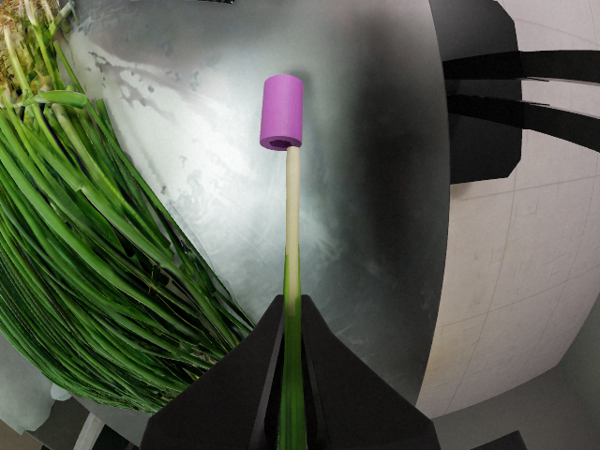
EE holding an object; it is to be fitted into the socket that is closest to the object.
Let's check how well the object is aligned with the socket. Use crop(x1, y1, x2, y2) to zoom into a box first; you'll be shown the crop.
crop(240, 70, 380, 210)
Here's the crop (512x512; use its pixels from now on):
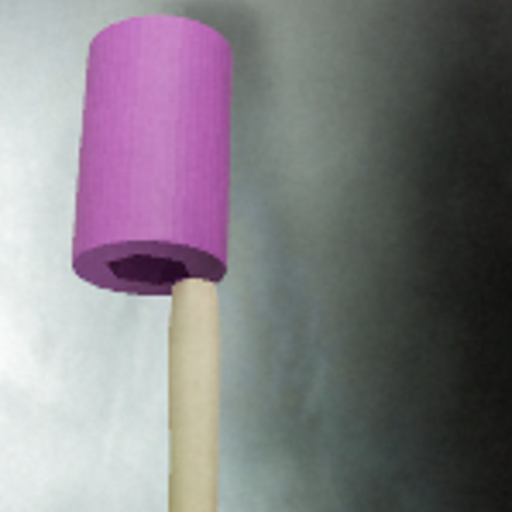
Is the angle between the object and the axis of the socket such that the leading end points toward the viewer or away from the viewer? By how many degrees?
away, 8.5 deg
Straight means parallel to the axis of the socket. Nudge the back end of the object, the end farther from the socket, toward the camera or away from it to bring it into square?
Away from it
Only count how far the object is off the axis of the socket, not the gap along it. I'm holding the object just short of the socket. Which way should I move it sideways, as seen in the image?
Left.
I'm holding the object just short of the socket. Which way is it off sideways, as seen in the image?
Right.
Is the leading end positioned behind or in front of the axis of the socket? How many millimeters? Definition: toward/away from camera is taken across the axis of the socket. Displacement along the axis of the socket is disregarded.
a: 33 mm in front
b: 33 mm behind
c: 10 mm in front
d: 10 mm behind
c
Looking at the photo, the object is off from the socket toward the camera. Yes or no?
Yes
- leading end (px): [195, 280]
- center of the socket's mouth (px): [149, 270]
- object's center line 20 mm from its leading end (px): [194, 423]
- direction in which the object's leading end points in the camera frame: [0.00, -0.98, 0.22]
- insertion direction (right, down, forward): [0.02, -1.00, 0.08]
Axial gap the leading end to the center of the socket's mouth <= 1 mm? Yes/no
no
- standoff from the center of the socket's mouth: 5 mm
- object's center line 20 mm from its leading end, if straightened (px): [190, 430]
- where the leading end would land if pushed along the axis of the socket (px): [196, 243]
